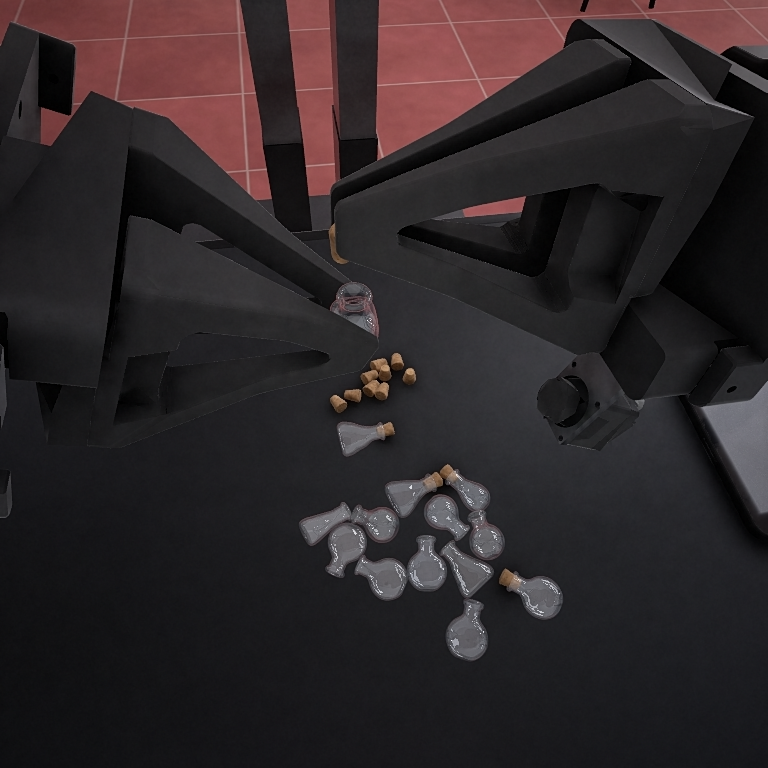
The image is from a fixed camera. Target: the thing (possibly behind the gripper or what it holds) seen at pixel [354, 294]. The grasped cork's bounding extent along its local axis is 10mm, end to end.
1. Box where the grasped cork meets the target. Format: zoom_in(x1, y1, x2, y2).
zoom_in(290, 230, 390, 330)
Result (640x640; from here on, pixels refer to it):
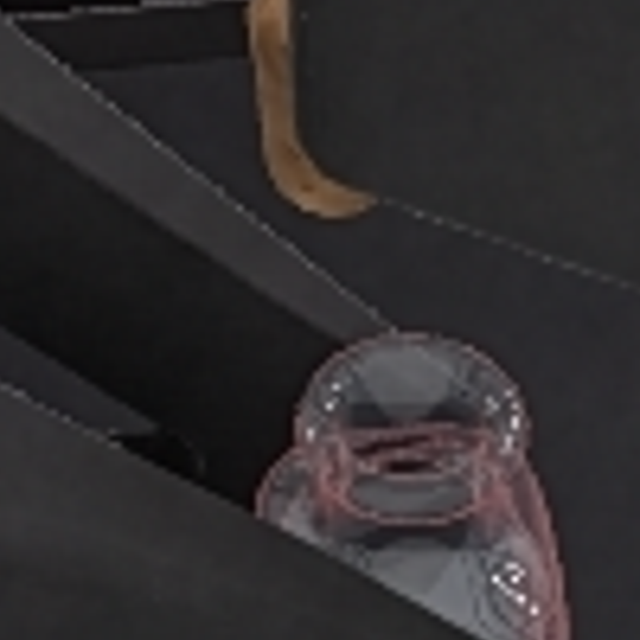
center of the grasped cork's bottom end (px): (329, 179)
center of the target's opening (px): (412, 413)
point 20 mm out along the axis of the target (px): (406, 81)
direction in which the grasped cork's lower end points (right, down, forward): [-0.16, 0.54, 0.82]

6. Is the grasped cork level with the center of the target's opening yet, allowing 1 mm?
no
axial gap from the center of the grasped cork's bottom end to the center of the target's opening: 12.6 mm

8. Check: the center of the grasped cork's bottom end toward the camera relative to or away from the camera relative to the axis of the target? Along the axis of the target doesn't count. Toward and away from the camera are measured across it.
away

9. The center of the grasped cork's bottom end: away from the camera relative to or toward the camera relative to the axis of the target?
away

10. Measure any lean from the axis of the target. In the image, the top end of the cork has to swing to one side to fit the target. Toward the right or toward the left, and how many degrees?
Toward the left, 7.6°
